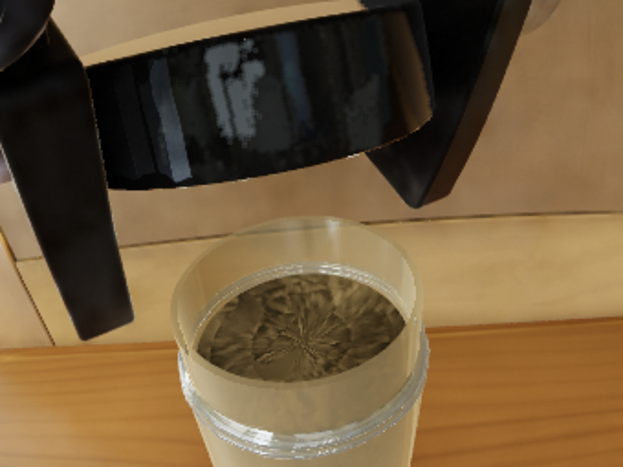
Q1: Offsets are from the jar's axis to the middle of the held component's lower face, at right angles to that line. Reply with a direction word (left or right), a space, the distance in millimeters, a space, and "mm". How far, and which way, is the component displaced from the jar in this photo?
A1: left 2.1 mm

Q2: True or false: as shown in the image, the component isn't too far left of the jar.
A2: False

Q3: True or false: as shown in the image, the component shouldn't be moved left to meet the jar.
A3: True

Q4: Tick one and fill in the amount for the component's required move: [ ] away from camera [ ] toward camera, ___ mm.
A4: Away from camera, 2.1 mm

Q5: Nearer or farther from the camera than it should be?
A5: nearer

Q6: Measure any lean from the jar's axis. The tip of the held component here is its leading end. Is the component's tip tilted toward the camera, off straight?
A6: Yes.

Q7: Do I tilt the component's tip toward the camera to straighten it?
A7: No.

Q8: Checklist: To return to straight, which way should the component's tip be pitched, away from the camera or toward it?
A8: The tip should be pitched 9.5° away from the camera.
